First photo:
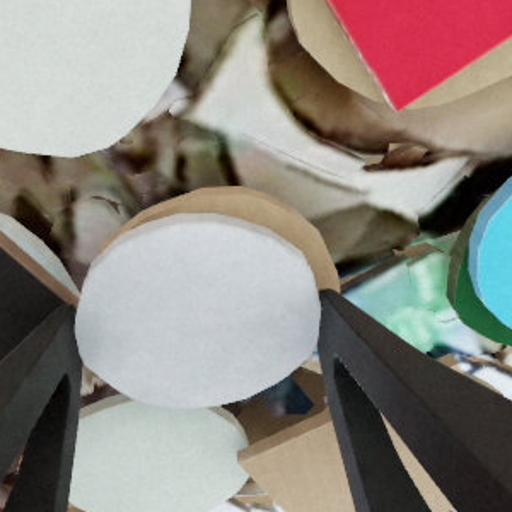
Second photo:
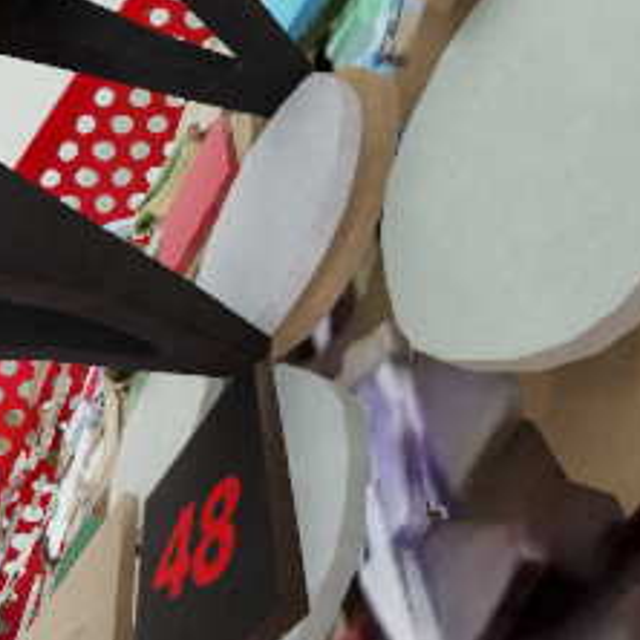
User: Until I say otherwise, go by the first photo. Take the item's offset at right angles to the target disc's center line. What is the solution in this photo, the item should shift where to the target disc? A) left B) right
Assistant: B
